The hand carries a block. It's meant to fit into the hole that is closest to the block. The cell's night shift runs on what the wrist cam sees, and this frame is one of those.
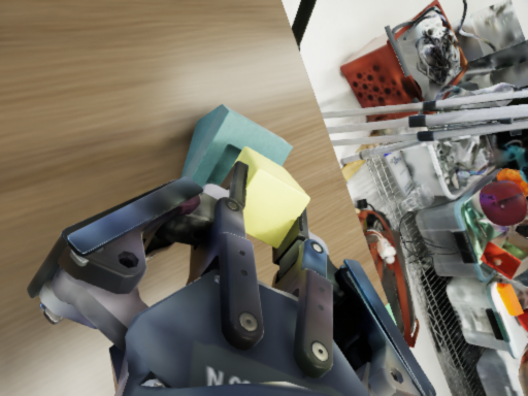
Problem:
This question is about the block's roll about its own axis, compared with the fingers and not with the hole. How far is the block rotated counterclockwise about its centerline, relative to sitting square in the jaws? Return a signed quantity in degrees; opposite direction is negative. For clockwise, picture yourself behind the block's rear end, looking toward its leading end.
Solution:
-1
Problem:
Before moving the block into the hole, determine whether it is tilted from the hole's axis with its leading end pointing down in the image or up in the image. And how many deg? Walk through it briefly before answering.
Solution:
Leading end at (253, 178)
50 mm back along its center line: (265, 204)
If it were straight, that would be at (275, 211)
The difference has a component of 7.8 px up in the image
At about 1.89 px/mm, that's 7.8 / 1.89 = 4.1 mm
Its rear end leans asin(4.1 / 50) = 5° that way, so its leading end points down in the image
Answer: 5 deg down
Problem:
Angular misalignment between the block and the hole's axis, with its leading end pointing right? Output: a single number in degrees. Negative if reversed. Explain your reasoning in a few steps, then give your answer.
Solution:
Leading end at (253, 178)
50 mm back along its center line: (265, 204)
If it were straight, that would be at (275, 211)
The difference has a component of 10.1 px left
At about 2.0 px/mm, that's 10.1 / 2.0 = 5.0 mm
Its rear end leans asin(5.0 / 50) = 6° that way, so its leading end points right
Answer: 6
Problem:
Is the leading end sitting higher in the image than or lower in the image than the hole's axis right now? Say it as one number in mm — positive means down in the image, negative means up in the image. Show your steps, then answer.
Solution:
Leading end at (253, 178), hole at (236, 174)
Gap along the axis ≈ 25.2 mm
Pushed straight in, it lands at (244, 166)
Its miss has a component of 7.3 px up in the image
Scale that way ≈ 1.45 px/mm
Offset = 7.3 / 1.45 = 5.0 mm
Answer: -5.0
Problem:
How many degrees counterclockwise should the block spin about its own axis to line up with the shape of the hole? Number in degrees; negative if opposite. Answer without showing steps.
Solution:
1
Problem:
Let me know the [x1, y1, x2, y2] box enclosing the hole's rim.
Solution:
[204, 142, 268, 203]
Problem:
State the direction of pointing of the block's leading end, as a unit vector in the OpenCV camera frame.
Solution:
[-0.15, -0.30, 0.94]
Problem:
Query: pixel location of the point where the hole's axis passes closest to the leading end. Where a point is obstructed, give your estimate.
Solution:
(244, 187)
